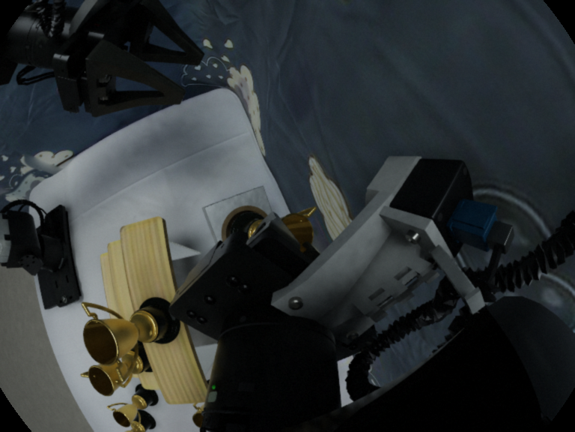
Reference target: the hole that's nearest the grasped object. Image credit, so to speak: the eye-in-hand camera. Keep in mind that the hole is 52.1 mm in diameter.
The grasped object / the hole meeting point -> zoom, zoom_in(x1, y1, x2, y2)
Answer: zoom_in(190, 160, 310, 280)
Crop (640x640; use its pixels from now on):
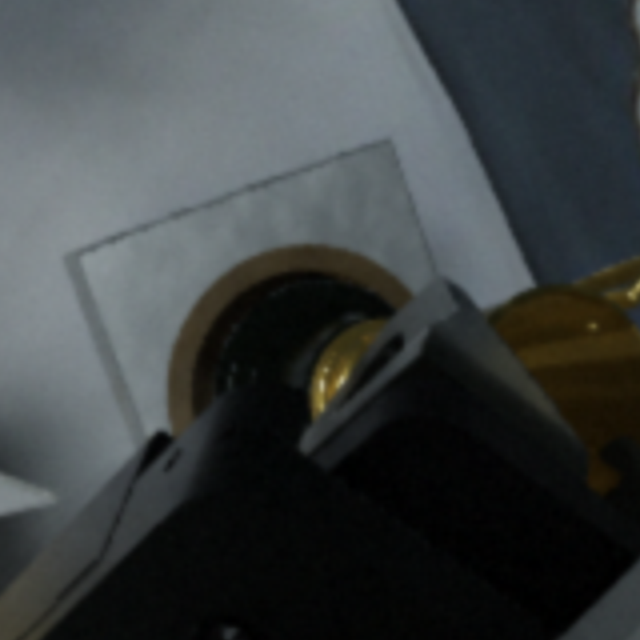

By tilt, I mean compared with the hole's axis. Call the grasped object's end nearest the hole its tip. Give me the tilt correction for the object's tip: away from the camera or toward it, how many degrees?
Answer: Away from the camera, 2°

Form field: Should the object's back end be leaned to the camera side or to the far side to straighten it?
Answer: The back end should be leaned 2° to the camera side.

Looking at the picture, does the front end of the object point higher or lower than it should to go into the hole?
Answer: lower

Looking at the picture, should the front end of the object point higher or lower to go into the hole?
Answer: higher

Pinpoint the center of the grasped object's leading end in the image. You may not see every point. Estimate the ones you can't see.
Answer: [325, 397]

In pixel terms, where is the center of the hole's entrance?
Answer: [310, 390]

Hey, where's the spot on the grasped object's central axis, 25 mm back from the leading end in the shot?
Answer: [371, 397]

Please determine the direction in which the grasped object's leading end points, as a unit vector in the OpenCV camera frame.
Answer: [-0.49, 0.07, 0.87]

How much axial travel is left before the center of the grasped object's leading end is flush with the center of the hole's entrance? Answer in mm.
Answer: Hard to tell at this size: probably 5 to 33 mm. A closer look would settle it.

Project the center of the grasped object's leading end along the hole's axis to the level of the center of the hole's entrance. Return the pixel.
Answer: [310, 392]

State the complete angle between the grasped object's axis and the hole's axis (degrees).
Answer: 6
